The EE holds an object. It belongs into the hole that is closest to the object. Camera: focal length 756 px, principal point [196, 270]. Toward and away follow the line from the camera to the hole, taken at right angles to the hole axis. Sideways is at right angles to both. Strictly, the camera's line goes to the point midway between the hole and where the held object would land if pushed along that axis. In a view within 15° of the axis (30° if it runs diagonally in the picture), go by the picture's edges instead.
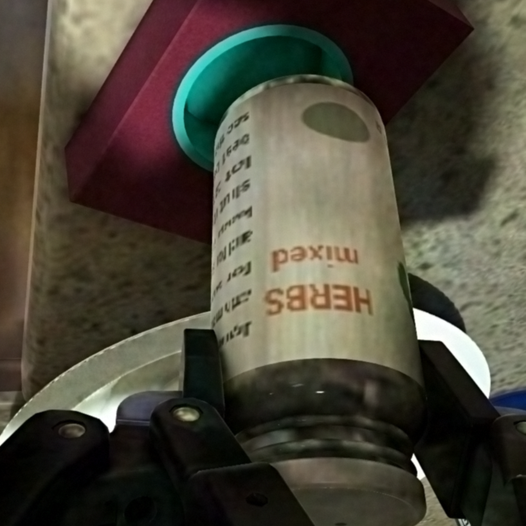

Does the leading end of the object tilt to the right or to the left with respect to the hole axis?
Right
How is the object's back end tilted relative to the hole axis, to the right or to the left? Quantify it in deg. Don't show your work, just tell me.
Left, 13.3°
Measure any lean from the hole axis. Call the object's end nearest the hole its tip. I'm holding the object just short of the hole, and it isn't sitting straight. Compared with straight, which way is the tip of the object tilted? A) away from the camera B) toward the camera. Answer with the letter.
B
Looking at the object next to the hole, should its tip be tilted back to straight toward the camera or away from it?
Its tip should be tilted back away from the camera.
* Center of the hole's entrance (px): [263, 108]
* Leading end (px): [298, 132]
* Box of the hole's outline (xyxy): [183, 36, 342, 170]
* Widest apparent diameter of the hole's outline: 165 px
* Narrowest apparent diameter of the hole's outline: 126 px
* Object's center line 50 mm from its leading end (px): [307, 283]
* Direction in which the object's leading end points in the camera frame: [0.03, -0.82, 0.57]
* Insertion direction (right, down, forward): [-0.18, -0.74, 0.64]
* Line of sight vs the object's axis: 45.3°
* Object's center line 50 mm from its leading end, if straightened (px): [354, 266]
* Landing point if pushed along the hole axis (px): [285, 103]
